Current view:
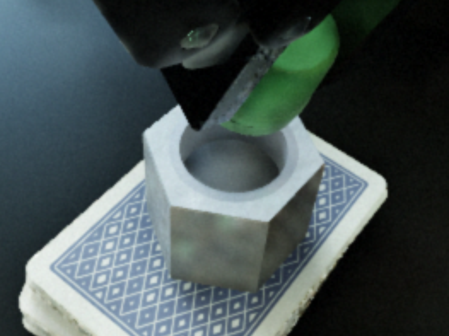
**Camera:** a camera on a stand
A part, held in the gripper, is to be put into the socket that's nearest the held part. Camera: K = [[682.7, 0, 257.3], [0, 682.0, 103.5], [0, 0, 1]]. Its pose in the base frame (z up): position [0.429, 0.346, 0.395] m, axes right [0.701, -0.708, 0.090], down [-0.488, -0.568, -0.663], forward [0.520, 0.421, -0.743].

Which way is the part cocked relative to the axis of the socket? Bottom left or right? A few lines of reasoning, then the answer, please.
Bottom at (246, 85)
10 mm back along its center line: (260, 59)
If it were straight, that would be at (249, 52)
The difference has a component of 11.5 px right
At about 4.87 px/mm, that's 11.5 / 4.87 = 2.4 mm
Its rear end leans asin(2.4 / 10) = 14° that way, so its bottom points left
Answer: left
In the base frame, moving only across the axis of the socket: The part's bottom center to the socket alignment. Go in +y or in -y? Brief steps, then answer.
Move right ≈ -1.3 mm, along [0.66, -0.75, 0.00]
Move away from the camera ≈ 1.8 mm, along [0.75, 0.66, 0.00]
y: -1.3 × -0.75 + 1.8 × 0.66 = 2.2 mm
Answer: +y
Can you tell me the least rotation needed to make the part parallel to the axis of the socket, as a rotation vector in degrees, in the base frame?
[-15, -3, 0]
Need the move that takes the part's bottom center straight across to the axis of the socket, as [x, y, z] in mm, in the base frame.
[0.5, 2.1, 0.0]
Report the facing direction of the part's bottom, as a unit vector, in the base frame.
[-0.06, 0.26, -0.96]
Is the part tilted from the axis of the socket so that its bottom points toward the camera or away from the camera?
away
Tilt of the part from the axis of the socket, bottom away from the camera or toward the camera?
away
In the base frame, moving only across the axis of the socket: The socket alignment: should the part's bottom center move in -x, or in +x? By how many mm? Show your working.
Move right ≈ -1.3 mm, along [0.66, -0.75, 0.00]
Move away from the camera ≈ 1.8 mm, along [0.75, 0.66, 0.00]
x: -1.3 × 0.66 + 1.8 × 0.75 = 0.5 mm
Answer: +x, 0.5 mm
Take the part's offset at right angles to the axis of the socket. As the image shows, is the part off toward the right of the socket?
Yes
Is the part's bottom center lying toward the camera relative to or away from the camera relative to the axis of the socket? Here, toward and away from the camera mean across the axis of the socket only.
toward
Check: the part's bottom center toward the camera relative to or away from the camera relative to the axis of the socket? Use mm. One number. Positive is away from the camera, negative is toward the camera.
-1.8
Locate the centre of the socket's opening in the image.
(233, 147)
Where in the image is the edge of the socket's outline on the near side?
(228, 192)
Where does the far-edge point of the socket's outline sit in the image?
(238, 106)
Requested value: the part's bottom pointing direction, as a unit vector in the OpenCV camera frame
[-0.31, 0.52, 0.80]
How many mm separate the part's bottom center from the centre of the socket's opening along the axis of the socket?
24.2 mm
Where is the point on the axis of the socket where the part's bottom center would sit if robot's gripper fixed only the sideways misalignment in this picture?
(240, 79)
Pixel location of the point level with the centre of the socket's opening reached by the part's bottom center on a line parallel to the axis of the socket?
(238, 153)
